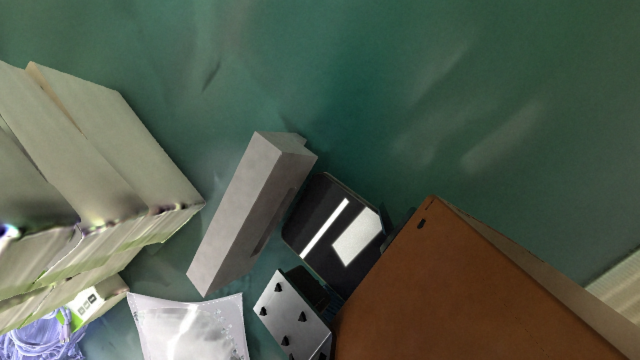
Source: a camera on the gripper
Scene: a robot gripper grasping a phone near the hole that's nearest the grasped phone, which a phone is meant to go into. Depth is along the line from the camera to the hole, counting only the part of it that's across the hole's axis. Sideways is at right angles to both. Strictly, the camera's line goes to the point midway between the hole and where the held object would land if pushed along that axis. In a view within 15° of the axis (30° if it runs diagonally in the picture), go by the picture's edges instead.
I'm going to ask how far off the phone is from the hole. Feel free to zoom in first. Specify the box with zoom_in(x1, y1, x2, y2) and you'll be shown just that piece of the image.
zoom_in(180, 110, 400, 330)
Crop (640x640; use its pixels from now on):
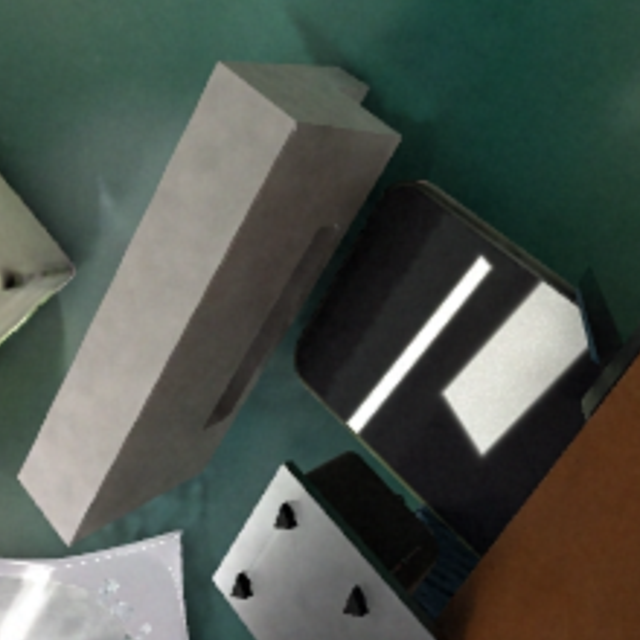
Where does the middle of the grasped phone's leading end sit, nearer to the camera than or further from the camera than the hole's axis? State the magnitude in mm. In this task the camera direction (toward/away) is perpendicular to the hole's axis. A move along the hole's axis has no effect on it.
Unclear from this view: somewhere between 3.0 mm nearer and 7.0 mm further. A closer look or another angle would help.
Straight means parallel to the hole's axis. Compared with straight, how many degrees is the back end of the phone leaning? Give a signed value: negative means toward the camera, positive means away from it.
-3.1°
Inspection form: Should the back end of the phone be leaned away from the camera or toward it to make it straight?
The back end should be leaned 3.1° away from the camera.
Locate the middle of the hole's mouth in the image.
(269, 330)
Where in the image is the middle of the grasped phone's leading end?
(345, 269)
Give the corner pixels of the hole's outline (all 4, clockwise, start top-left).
(319, 227), (342, 224), (227, 418), (200, 431)
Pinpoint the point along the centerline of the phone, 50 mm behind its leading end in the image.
(461, 369)
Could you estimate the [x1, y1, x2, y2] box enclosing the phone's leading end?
[292, 181, 398, 350]
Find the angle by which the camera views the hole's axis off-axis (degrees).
68.0 degrees
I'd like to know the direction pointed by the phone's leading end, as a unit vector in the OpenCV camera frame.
[-0.73, -0.56, 0.40]
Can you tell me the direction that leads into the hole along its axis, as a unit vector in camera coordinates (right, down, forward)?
[-0.74, -0.58, 0.35]
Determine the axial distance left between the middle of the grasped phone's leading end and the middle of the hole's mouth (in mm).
2.9 mm
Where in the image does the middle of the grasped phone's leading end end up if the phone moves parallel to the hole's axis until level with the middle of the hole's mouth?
(338, 263)
